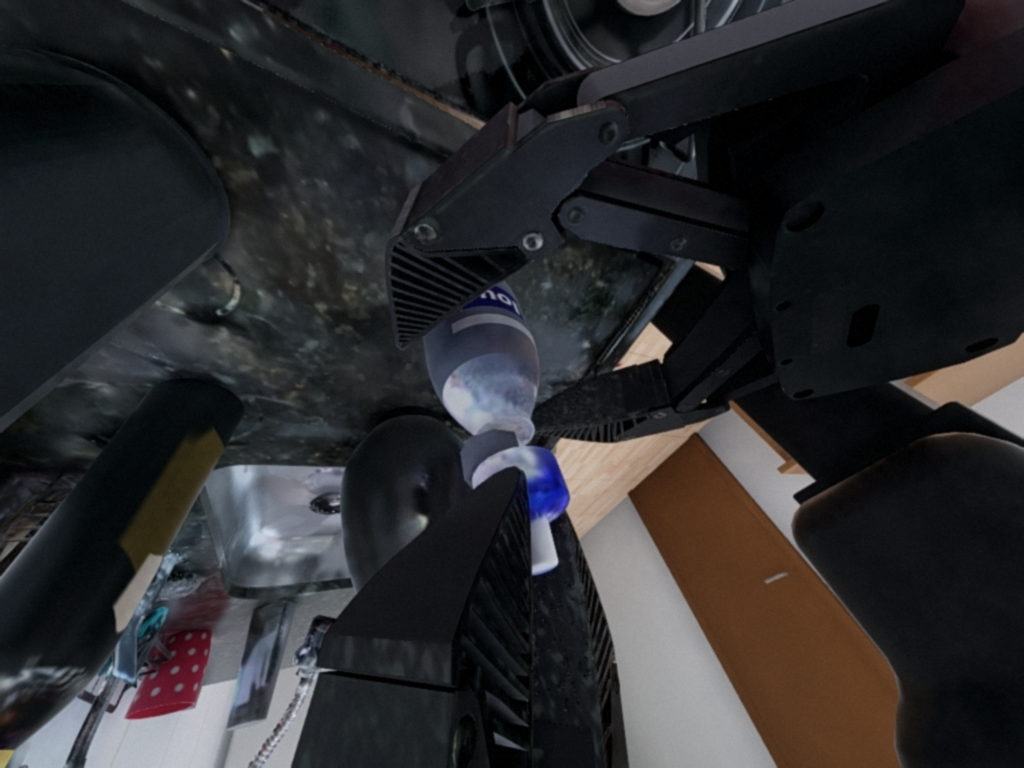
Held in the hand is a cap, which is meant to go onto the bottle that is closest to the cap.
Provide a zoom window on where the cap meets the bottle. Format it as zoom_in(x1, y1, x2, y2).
zoom_in(360, 360, 590, 590)
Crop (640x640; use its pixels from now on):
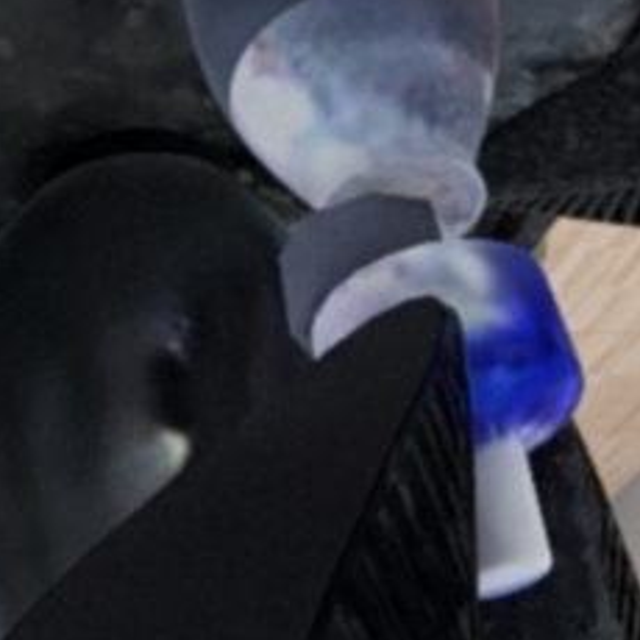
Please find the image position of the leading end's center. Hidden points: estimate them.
x=430, y=311
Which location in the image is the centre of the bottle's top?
x=383, y=317
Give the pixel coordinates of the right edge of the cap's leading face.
x=545, y=279
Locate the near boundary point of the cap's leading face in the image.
x=415, y=243
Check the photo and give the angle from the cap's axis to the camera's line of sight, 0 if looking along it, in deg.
60°
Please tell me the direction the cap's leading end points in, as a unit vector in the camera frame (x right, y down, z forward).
[-0.23, -0.66, 0.71]
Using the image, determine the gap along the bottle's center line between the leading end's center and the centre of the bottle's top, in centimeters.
0.53 cm
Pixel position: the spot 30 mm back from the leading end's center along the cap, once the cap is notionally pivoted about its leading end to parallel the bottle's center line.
x=504, y=570
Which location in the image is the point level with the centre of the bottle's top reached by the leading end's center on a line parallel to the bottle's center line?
x=420, y=275
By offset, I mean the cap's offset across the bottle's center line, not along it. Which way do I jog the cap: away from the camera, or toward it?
away
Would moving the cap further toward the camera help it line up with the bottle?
No
